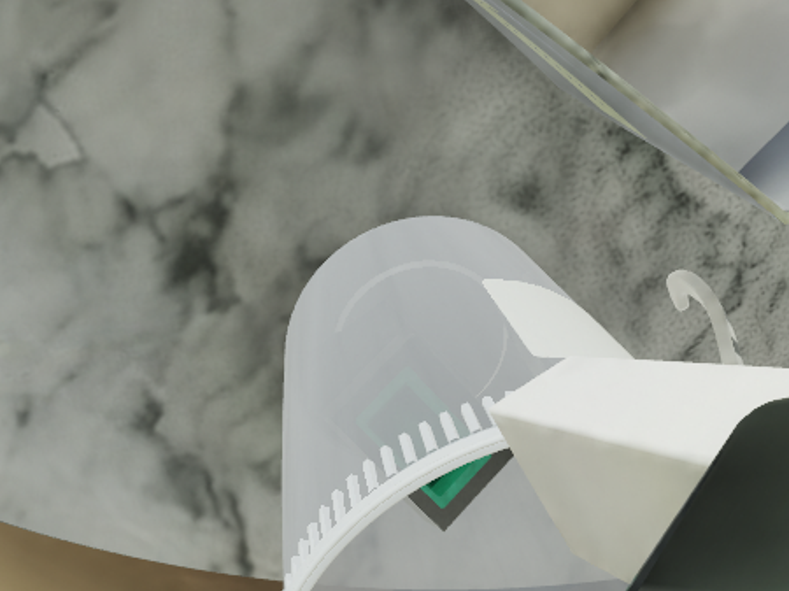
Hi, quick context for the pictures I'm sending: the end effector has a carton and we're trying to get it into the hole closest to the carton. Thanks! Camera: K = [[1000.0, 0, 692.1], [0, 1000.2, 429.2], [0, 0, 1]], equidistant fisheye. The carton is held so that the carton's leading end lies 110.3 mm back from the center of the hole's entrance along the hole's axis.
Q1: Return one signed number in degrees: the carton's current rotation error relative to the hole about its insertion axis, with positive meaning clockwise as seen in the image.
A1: 13

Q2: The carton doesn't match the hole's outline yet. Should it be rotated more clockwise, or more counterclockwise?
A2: It should be rotated more counterclockwise.

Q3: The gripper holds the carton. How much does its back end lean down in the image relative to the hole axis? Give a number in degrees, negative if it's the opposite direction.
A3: +1
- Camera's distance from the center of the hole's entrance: 25.6 cm
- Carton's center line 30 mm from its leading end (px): [660, 482]
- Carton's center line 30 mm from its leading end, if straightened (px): [665, 476]
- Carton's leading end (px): [571, 456]
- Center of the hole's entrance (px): [424, 438]

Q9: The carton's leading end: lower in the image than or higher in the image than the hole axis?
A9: Higher

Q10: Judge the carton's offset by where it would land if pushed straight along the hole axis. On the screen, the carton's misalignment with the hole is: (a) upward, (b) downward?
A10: (a) upward
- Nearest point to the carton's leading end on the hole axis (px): [603, 488]
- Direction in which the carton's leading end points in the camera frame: [-0.47, -0.08, 0.88]
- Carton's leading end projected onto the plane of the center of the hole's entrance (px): [404, 418]
